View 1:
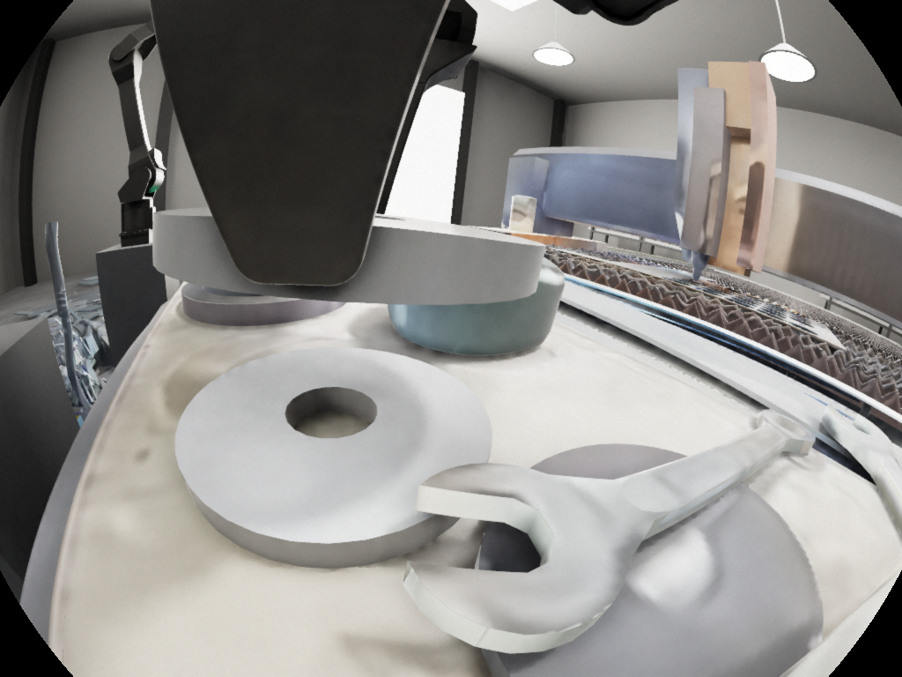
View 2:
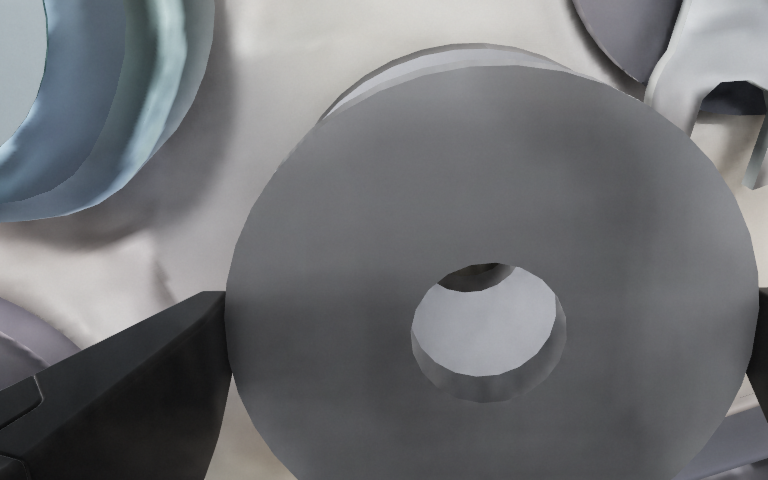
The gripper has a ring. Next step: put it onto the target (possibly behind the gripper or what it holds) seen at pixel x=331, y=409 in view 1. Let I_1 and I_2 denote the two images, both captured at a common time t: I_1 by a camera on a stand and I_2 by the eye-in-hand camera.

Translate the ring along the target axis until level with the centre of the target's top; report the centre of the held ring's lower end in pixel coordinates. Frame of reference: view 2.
(462, 225)
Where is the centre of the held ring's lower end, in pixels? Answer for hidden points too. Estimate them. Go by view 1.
(347, 252)
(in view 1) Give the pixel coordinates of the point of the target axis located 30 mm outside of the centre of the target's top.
(327, 280)
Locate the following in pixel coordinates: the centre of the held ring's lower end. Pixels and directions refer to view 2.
(482, 312)
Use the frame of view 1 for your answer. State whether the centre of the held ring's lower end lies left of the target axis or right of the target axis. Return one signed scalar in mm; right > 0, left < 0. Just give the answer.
+3.7
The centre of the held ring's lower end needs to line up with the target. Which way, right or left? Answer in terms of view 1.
Left
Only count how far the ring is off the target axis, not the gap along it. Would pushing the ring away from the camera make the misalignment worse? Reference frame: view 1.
Yes
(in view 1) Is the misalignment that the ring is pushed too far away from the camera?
Yes
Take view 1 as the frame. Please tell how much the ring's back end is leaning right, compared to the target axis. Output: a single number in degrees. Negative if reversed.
+3
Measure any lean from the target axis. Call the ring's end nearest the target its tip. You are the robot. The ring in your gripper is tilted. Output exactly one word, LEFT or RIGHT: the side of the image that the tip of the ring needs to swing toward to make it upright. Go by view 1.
RIGHT
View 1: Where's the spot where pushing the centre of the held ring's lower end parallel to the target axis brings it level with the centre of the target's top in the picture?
(347, 407)
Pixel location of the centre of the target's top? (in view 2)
(469, 242)
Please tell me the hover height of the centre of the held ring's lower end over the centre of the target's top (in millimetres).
35.6
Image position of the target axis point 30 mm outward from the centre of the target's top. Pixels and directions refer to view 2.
(486, 315)
